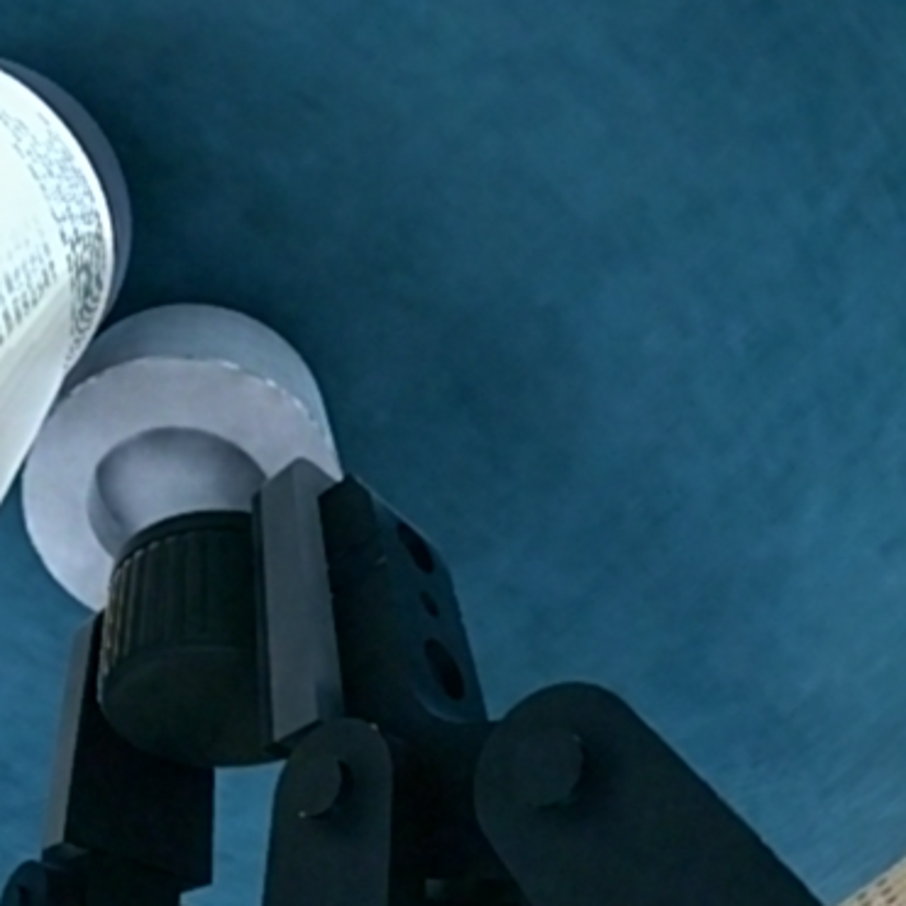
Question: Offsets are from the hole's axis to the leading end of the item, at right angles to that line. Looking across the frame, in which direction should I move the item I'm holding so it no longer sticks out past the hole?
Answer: To the left.

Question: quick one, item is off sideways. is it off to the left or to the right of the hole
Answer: to the right

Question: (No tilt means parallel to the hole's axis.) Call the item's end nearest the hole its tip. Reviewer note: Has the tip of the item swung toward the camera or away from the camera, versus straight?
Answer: The tip has swung 12° toward the camera.

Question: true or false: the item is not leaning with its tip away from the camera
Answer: true

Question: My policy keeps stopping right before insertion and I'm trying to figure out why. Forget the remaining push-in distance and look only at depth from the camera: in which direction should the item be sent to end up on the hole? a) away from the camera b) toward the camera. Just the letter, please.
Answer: a

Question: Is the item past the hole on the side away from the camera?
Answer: No
